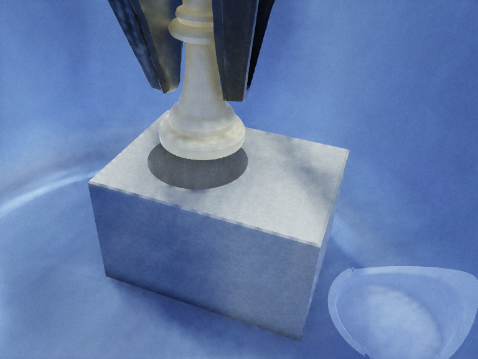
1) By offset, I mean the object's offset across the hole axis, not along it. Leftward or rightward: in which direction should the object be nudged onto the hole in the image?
Leftward
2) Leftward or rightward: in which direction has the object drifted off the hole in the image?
Rightward
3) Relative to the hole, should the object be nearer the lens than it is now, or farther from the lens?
Nearer
